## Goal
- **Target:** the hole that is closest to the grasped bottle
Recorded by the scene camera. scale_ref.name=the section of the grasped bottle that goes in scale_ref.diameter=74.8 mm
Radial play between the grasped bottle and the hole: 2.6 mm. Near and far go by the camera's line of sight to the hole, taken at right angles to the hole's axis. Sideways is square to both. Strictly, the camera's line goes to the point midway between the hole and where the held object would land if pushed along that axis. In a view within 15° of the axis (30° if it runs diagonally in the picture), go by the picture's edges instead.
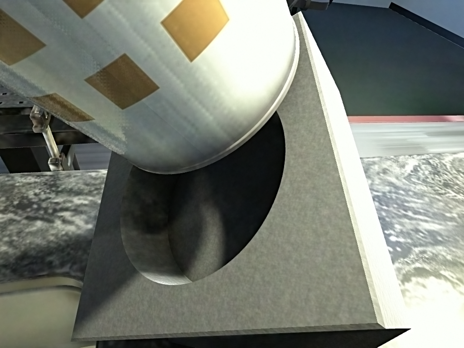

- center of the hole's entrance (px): (188, 173)
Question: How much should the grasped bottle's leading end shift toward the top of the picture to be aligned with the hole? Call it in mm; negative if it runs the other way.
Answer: -29.2
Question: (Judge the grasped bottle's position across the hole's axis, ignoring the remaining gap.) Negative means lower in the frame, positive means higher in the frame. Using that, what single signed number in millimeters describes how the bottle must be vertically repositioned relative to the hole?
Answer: -29.2 mm
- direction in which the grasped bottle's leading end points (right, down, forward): [0.43, 0.39, 0.81]
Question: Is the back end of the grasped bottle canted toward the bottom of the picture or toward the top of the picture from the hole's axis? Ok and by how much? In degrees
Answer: up, 5 deg
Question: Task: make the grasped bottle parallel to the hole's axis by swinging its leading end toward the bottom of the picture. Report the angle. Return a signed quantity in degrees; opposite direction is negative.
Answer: -5
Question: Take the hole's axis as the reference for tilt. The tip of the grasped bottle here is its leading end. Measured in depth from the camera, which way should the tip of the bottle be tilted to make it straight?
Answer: Toward the camera
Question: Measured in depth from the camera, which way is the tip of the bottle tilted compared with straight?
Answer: Away from the camera
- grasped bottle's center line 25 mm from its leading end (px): (147, 19)
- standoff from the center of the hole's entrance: 16.9 mm
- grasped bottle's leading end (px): (195, 78)
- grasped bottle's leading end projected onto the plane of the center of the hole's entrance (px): (222, 105)
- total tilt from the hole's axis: 9 deg
